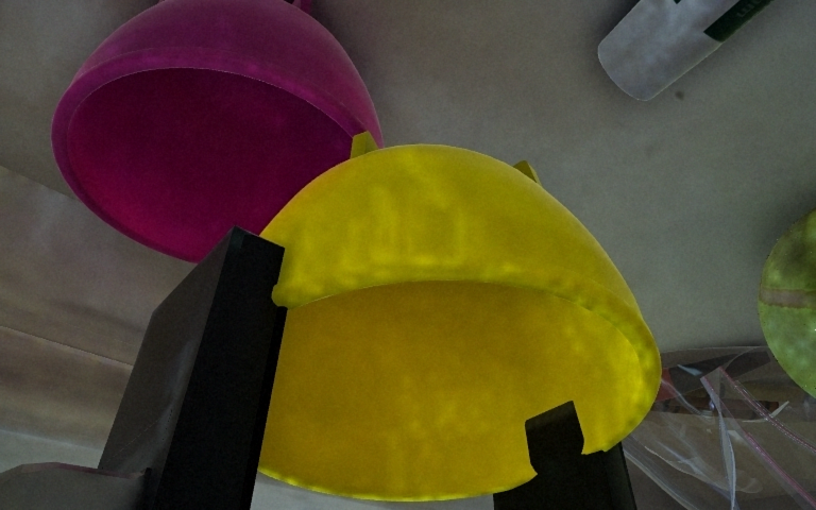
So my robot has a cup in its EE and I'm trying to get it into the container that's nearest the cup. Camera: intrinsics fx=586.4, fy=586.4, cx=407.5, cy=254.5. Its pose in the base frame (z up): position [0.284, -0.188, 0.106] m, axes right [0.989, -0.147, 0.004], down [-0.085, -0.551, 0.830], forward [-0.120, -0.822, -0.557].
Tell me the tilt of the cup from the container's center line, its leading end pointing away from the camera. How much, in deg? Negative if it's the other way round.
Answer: 9

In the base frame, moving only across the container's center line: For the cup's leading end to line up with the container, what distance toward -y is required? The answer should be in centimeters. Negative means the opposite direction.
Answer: -0.24

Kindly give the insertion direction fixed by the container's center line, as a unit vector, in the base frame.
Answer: [0.00, 0.00, -1.00]

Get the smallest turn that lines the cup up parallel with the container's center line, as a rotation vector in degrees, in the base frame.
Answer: [9, -3, 0]

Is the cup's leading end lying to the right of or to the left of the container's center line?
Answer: right

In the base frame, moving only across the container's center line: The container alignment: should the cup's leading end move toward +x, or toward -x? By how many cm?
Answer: -x, 3.48 cm

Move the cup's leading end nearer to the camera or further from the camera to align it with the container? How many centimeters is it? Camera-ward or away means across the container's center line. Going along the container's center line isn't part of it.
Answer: further, 0.92 cm

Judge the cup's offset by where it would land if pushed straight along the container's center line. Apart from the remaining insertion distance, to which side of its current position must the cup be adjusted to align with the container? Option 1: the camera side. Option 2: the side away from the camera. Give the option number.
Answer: 2
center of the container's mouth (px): (227, 189)
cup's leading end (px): (416, 231)
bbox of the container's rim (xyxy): [65, 69, 374, 268]
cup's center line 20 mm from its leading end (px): (422, 327)
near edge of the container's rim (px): (216, 70)
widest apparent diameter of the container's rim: 316 px
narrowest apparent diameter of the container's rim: 189 px
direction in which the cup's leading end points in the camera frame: [-0.03, -0.73, 0.68]
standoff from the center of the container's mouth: 1.19 cm
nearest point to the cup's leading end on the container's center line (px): (216, 241)
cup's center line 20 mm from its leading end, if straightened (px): (418, 338)
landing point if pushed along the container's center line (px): (415, 178)
